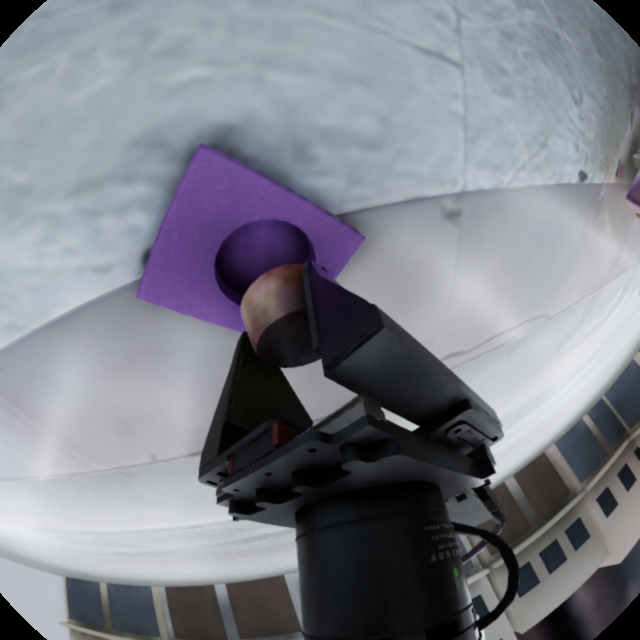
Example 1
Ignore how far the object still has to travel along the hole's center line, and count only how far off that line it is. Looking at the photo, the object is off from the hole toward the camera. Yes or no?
No
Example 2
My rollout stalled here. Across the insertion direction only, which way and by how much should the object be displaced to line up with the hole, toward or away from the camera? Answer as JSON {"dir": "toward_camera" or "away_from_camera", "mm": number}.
{"dir": "toward_camera", "mm": 20}
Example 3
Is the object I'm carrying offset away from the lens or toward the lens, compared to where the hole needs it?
It's offset away from the lens.
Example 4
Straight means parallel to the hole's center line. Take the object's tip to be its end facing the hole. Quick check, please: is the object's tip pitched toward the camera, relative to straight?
Yes
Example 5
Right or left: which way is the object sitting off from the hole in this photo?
right
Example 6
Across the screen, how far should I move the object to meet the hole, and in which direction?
6 mm to the left
